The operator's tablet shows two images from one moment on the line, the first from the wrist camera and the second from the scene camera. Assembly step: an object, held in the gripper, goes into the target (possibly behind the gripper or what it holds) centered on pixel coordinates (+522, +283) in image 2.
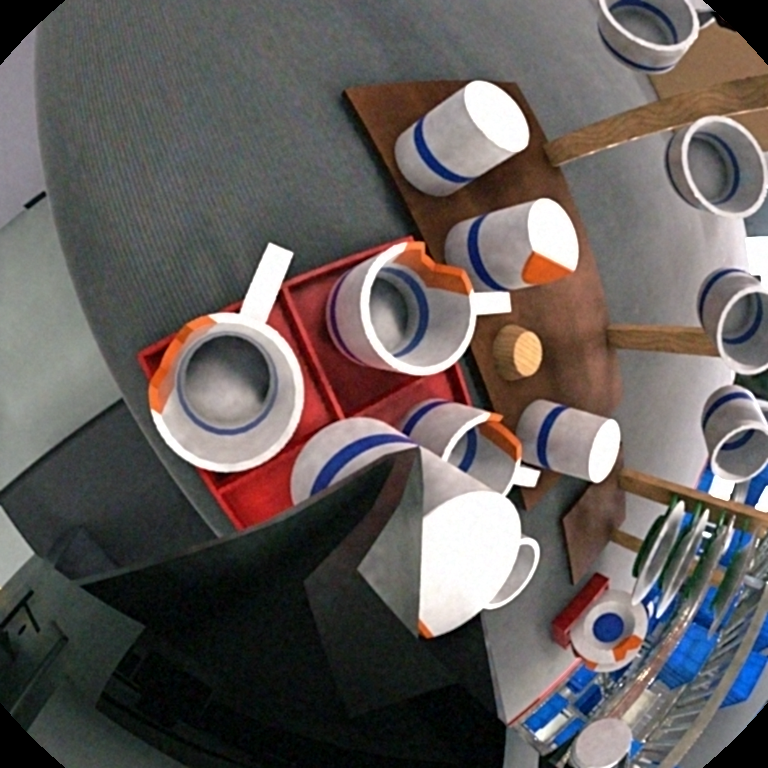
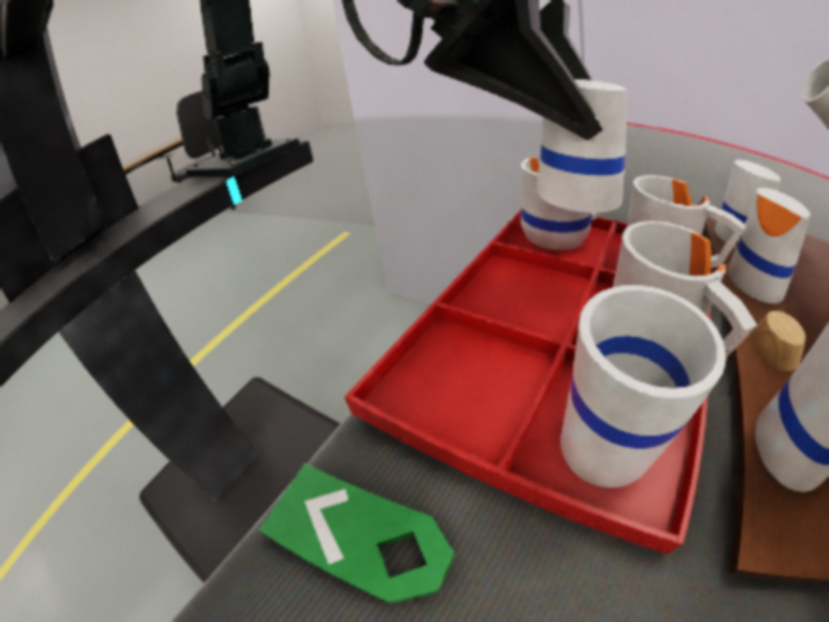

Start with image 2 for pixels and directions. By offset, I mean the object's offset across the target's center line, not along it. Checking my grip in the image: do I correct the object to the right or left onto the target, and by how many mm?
Left, 30.6 mm
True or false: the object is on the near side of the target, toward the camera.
False
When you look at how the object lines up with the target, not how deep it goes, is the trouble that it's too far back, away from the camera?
Yes
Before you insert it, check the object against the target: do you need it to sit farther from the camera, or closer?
Closer
